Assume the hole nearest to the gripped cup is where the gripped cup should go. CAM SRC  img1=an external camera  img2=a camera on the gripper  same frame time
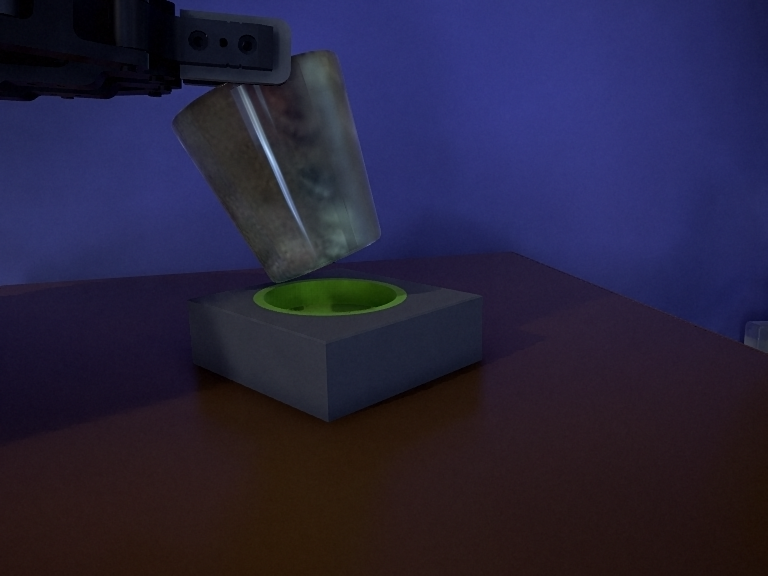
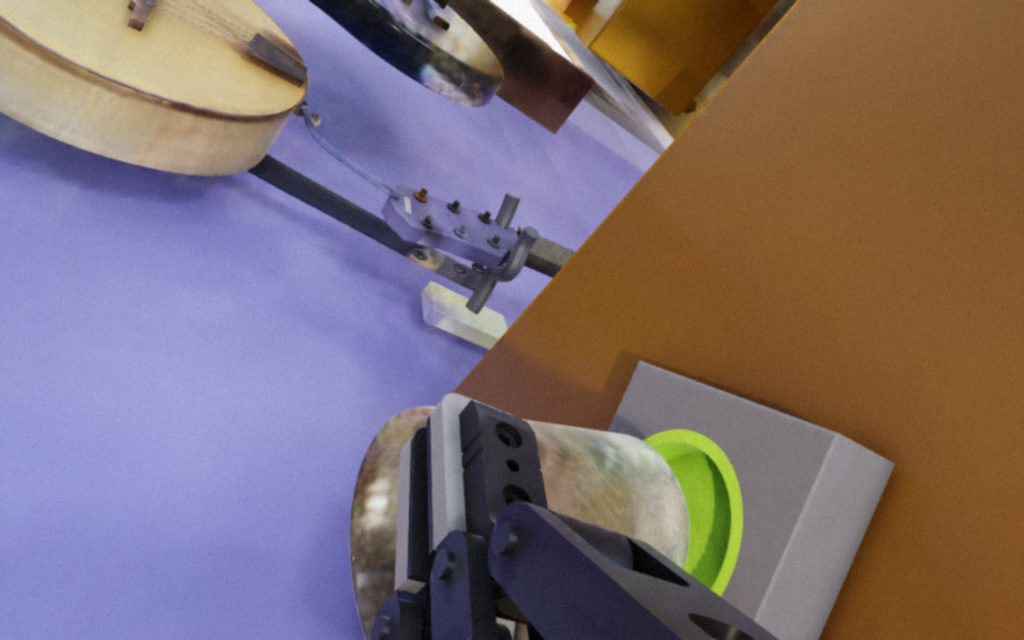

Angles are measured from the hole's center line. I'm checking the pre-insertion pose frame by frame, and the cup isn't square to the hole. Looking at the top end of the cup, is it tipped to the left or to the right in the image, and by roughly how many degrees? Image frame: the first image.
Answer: To the left, about 22°

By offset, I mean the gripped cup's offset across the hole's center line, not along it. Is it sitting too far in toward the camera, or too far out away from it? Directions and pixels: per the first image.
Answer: Too far in toward the camera

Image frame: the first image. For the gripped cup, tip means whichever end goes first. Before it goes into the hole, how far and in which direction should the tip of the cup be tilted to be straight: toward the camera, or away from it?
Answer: 7° away from the camera

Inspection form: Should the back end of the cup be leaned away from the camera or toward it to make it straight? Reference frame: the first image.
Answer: The back end should be leaned 7° toward the camera.

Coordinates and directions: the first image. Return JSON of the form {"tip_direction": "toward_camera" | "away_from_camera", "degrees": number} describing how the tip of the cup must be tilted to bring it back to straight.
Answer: {"tip_direction": "away_from_camera", "degrees": 7}
